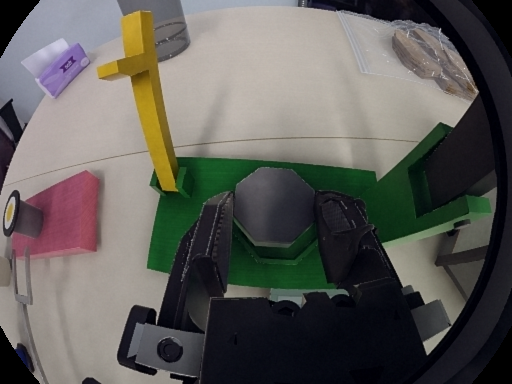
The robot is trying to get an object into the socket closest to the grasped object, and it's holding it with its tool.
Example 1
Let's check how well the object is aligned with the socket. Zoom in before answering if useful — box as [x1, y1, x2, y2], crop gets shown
[190, 130, 370, 310]
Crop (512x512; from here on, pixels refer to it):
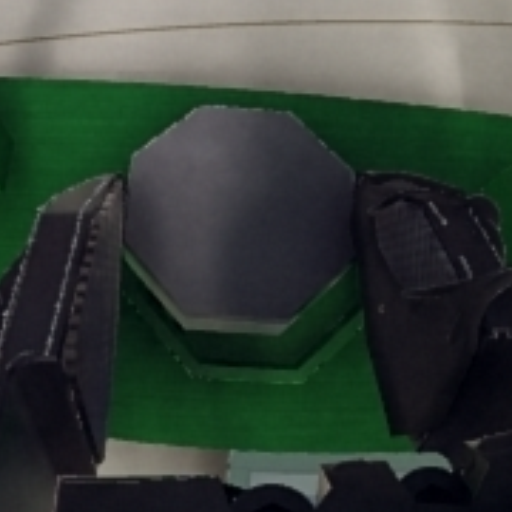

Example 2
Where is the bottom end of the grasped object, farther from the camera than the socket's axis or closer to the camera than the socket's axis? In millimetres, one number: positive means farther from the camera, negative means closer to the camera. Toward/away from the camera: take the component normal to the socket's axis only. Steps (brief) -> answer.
Lower end at [237, 227], socket at [255, 253]
Gap along the axis ≈ 4.7 mm
Pushed straight in, it lands at [236, 233]
Its miss has a component of 13.4 px farther from the camera
Scale that way ≈ 4.54 px/mm
Offset = 13.4 / 4.54 = 3.0 mm
So: +3.0

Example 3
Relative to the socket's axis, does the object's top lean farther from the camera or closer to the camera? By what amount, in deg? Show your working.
If it were straight, the object would be seen about 17° from end-on
It's seen about 22° from end-on
Its top leans 22 - 17 = 5° farther from the camera, so its lower end points closer to the camera
So: 5° farther
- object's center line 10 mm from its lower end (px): [242, 208]
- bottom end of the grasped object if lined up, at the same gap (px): [257, 247]
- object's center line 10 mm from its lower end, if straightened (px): [240, 212]
